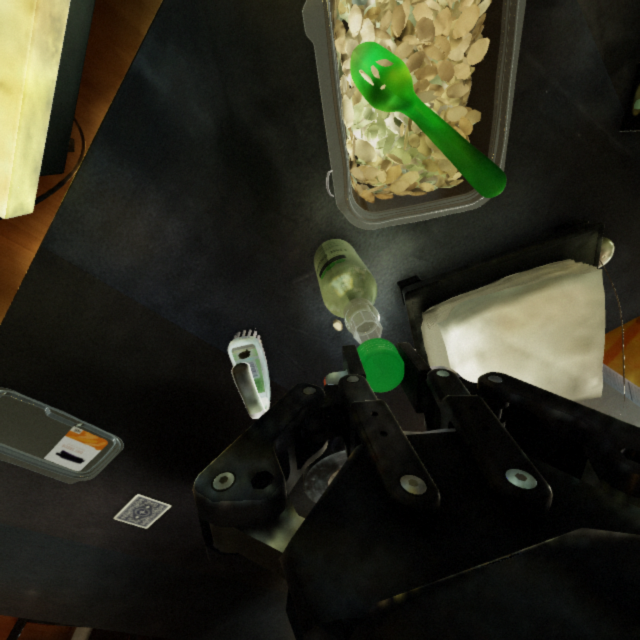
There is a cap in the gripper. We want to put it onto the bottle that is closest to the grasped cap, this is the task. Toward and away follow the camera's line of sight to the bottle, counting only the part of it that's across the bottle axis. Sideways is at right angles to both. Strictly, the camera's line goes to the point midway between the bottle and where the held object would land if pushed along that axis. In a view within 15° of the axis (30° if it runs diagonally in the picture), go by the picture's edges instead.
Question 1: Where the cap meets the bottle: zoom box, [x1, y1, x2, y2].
[320, 290, 440, 410]
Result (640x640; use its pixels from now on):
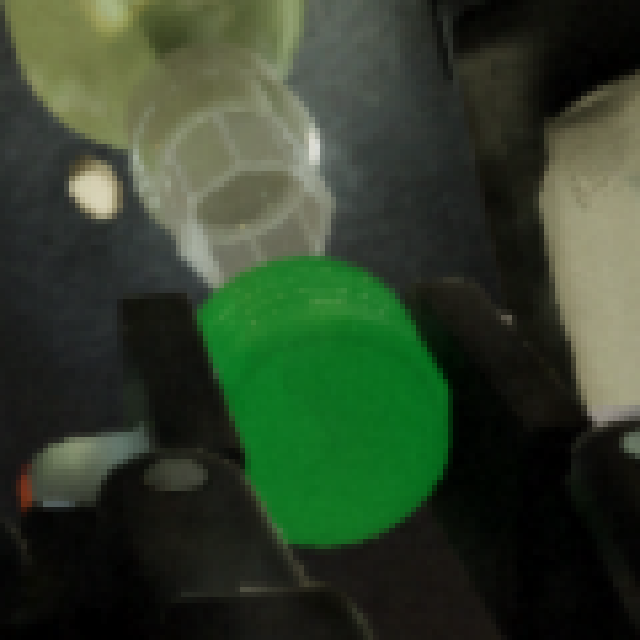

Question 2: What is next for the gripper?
Tilt the cap's rear end 12 deg away from the camera, pivoting on its leading end. Move the cap 2.2 mm right and 4.3 mm away from the camera. Then guide it straight on.

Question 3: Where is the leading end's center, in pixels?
(294, 360)

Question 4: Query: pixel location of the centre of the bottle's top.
(256, 228)

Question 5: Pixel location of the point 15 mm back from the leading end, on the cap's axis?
(323, 425)

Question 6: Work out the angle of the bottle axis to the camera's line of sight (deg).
35 deg

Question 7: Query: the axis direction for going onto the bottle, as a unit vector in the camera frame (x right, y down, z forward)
[-0.10, -0.48, 0.87]

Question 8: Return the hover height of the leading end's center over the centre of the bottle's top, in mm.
31.7 mm

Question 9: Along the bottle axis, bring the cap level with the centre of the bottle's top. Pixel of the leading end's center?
(228, 209)

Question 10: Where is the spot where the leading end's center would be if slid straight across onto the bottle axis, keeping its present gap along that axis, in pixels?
(326, 380)

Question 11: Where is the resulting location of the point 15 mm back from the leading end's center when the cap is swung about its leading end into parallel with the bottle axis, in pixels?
(334, 450)
